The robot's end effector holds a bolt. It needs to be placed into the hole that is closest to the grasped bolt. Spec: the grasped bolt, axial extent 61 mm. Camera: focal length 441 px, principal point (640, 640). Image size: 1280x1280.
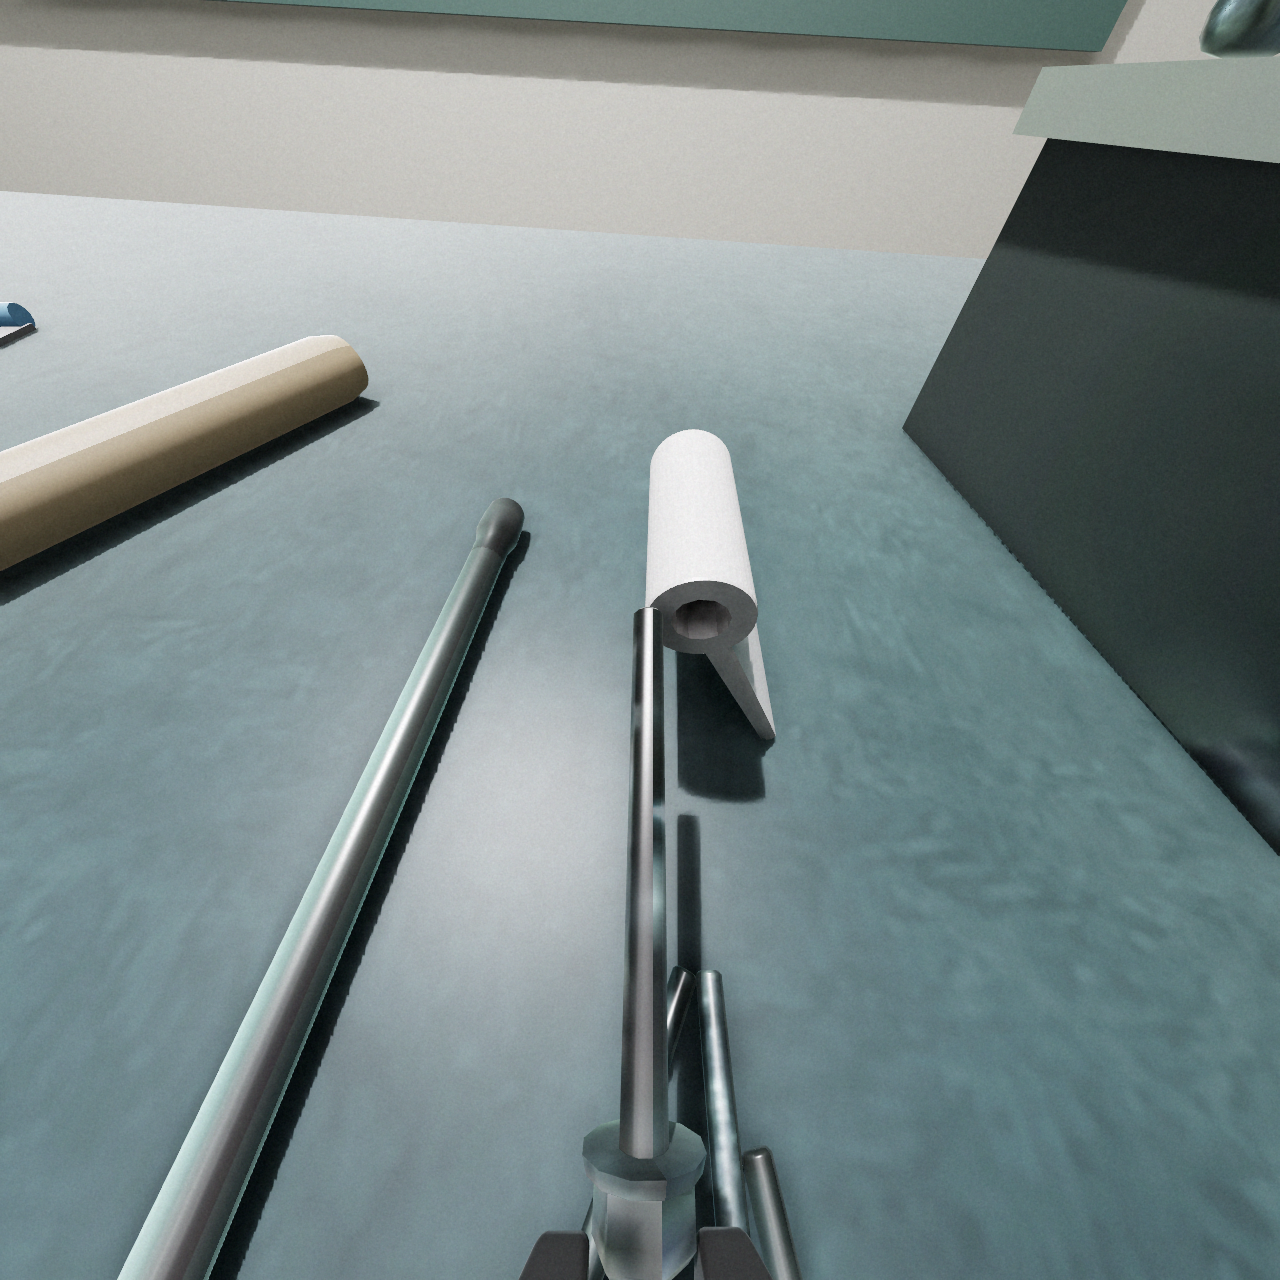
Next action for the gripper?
Swing the bolt's back end 10° toward the viewer, pivoting on its leading end. Shift the bolt 8.1 mm to the right and 6.7 mm away from the viewer. Then guide it straight in.

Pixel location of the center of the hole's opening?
(701, 620)

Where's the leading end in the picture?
(648, 613)

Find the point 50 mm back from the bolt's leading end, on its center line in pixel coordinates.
(644, 1076)

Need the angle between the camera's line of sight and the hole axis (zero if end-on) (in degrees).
49°

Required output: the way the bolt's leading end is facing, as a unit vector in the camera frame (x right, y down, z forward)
[0.02, -0.87, 0.48]

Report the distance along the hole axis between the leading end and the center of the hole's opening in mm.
4.1 mm

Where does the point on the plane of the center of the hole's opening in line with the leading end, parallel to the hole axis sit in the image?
(648, 592)
